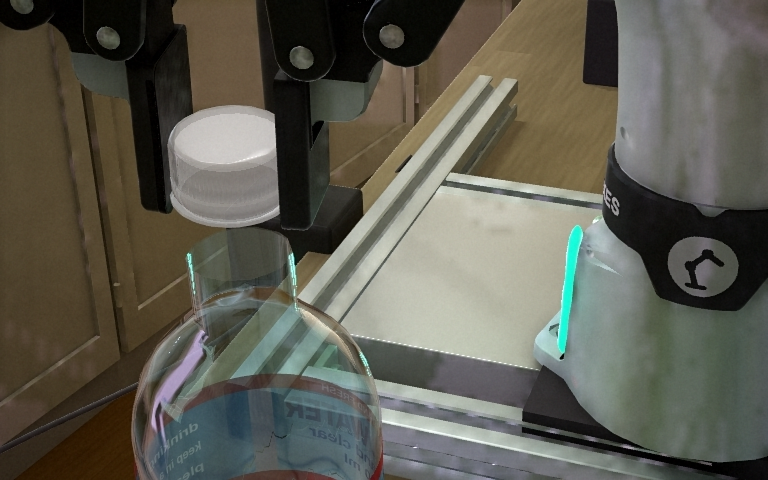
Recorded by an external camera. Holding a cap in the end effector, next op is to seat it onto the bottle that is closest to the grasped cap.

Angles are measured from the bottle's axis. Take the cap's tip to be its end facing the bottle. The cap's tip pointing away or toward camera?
away
